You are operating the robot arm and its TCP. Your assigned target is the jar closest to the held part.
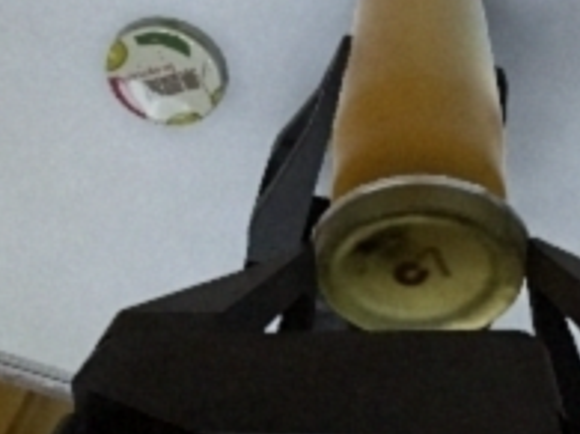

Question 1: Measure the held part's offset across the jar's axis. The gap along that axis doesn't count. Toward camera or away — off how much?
2 mm toward the camera.
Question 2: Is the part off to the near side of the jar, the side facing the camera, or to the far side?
near
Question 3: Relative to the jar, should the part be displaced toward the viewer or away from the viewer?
Away from the viewer
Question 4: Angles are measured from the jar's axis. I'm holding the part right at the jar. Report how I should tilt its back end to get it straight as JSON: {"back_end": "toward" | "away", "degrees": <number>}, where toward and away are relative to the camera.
{"back_end": "toward", "degrees": 4.4}
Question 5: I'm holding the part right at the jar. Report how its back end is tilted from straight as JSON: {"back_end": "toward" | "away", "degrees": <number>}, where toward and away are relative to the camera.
{"back_end": "away", "degrees": 4.4}
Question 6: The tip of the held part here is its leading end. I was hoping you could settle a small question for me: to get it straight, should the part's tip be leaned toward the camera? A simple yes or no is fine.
No
